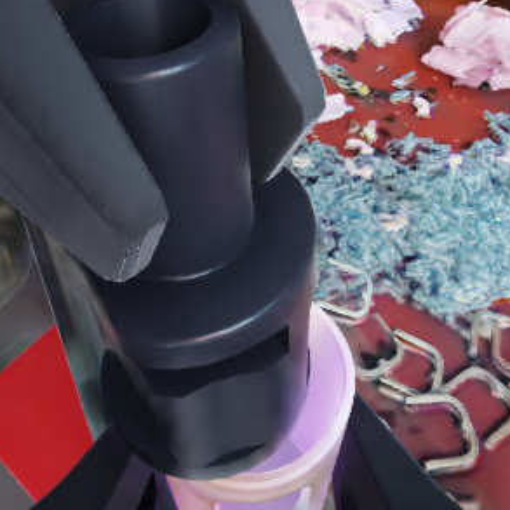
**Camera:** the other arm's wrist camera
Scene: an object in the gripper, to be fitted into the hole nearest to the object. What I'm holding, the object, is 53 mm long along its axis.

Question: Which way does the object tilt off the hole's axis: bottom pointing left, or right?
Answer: Right
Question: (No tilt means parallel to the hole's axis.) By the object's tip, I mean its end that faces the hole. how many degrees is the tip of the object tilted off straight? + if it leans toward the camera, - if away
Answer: +2°
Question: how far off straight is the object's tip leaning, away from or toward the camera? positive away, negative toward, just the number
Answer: -2°
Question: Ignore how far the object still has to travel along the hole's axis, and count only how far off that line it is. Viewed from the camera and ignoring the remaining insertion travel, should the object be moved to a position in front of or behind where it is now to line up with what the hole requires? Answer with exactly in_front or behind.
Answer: behind
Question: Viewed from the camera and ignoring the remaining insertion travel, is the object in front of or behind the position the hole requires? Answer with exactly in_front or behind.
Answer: in_front
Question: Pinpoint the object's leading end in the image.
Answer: (209, 373)
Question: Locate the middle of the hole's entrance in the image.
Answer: (246, 366)
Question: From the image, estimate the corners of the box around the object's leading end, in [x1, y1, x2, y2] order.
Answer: [108, 290, 309, 483]
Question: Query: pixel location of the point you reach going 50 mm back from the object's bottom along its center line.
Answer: (147, 54)
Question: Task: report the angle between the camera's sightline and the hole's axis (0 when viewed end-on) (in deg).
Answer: 26°
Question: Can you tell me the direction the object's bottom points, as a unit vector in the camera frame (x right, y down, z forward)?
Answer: [0.06, 0.75, 0.66]
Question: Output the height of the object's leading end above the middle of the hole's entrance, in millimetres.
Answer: 3.7 mm
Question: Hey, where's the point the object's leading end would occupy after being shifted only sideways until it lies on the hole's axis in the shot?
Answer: (246, 354)
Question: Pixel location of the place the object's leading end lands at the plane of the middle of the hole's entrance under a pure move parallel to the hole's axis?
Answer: (210, 385)
